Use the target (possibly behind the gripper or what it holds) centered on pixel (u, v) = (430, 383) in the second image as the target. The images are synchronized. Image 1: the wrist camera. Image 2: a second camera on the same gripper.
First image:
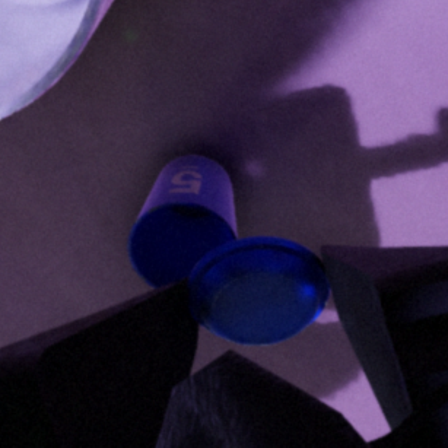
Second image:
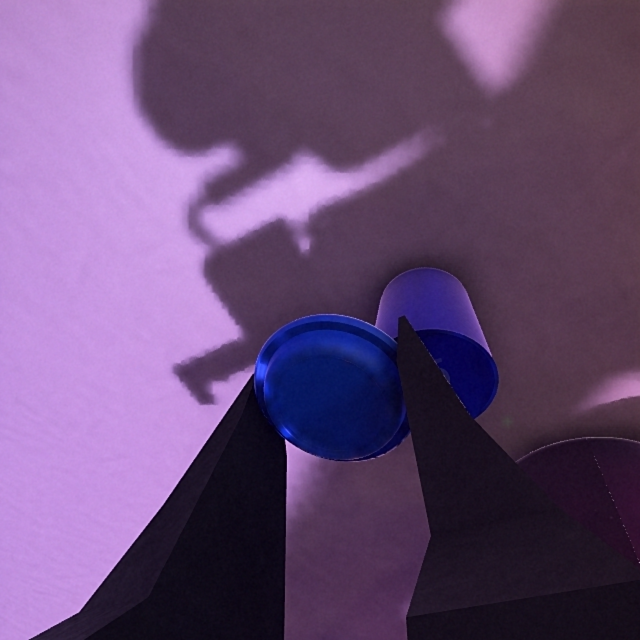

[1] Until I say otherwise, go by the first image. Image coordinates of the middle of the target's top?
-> [182, 250]

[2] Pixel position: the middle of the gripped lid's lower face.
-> [257, 287]

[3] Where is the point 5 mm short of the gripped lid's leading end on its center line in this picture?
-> [259, 302]

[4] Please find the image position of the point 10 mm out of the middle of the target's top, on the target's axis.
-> [178, 273]

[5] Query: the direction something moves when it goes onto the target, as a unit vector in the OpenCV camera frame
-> [0.07, -0.36, 0.93]

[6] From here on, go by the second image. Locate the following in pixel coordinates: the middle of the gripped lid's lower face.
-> [336, 388]

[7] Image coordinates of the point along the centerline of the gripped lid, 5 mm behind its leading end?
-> [331, 400]

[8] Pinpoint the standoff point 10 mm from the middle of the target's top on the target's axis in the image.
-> [432, 413]

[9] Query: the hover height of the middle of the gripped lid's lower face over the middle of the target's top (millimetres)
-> 6.1

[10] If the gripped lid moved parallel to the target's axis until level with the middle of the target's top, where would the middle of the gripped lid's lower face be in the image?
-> [338, 371]

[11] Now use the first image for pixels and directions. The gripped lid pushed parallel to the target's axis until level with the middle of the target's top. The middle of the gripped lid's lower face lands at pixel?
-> [257, 273]

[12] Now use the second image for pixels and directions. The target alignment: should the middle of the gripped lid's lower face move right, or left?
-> Right

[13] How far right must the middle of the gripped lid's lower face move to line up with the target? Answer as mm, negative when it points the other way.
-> 21.3

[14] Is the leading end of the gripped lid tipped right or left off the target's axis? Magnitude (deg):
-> 7° right

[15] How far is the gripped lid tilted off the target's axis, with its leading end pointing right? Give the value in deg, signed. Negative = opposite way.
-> 7

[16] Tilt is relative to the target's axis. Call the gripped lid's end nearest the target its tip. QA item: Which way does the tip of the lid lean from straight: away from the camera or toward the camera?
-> The tip leans 8° away from the camera.

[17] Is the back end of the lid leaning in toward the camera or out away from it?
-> toward

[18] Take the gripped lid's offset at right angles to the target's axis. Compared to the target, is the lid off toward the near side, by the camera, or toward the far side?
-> Toward the near side, 2.7 mm.

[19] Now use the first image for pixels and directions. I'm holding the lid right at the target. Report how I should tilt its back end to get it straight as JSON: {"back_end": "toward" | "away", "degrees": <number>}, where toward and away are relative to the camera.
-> {"back_end": "toward", "degrees": 8}

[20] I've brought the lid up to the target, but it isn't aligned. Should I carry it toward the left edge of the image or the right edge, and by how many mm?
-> The left edge, 20.9 mm

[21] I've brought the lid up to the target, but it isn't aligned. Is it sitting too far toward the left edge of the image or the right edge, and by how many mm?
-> The right edge, 20.9 mm
